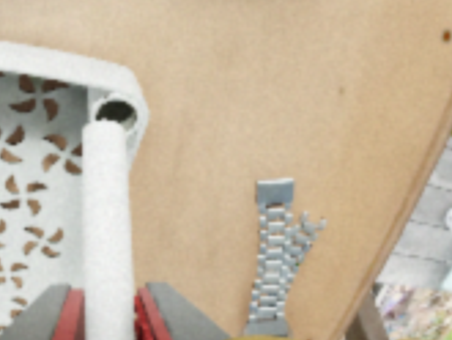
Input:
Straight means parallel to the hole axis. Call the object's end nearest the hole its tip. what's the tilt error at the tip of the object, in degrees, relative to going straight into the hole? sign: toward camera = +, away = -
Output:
+22°
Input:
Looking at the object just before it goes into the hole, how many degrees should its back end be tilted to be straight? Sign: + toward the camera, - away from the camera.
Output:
+22°
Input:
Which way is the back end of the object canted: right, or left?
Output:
It's canted left.
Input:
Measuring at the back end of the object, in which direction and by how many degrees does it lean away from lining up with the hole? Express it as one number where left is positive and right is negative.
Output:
+3°
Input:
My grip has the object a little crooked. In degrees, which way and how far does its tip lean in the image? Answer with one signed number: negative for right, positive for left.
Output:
-3°
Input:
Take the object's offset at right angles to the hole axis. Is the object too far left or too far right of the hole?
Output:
left
